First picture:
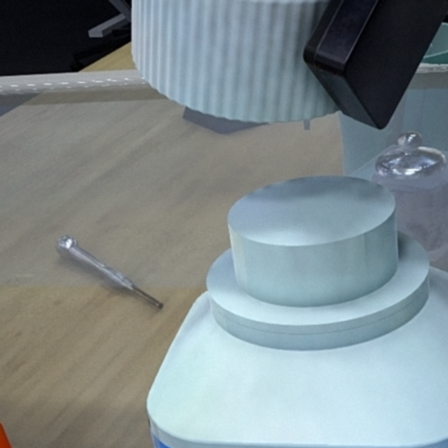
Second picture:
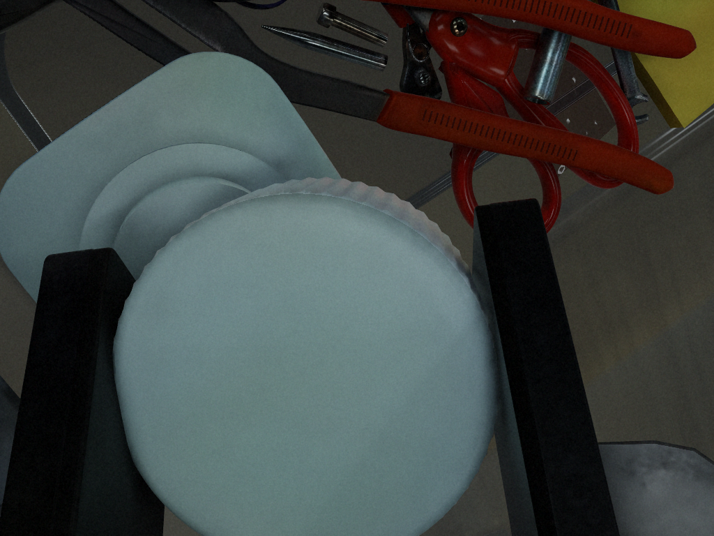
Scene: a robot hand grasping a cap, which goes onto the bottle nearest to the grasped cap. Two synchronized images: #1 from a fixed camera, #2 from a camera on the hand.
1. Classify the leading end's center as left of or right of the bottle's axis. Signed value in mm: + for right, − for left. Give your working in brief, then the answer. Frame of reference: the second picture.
Leading end at (323, 338), bottle at (206, 276)
Gap along the axis ≈ 22.7 mm
Pushed straight on, it lands at (294, 296)
Its miss has a component of 88.1 px right
Scale that way ≈ 6.59 px/mm
Offset = 88.1 / 6.59 = 13.4 mm
Answer: 13.4

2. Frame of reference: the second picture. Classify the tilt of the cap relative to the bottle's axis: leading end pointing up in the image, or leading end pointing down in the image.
down

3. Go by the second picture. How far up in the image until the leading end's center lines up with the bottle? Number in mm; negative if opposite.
3.9

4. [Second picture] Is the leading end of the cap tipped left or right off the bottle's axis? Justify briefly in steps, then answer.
Leading end at (323, 338)
20 mm back along its center line: (300, 390)
If it were straight, that would be at (361, 394)
The difference has a component of 59.3 px left
At about 9.72 px/mm, that's 59.3 / 9.72 = 6.1 mm
Its tail end leans asin(6.1 / 20) = 18° that way, so its leading end points right
Answer: right
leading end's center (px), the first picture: (255, 57)
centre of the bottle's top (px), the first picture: (310, 208)
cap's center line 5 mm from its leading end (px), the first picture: (257, 28)
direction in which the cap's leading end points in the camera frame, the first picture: [-0.08, 0.71, 0.70]
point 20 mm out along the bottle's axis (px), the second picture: (213, 309)
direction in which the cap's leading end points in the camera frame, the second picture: [0.07, -0.17, 0.98]
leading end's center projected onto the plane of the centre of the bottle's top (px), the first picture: (270, 184)

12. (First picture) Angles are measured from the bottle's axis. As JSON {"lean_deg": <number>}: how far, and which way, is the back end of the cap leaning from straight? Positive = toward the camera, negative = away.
{"lean_deg": 14}
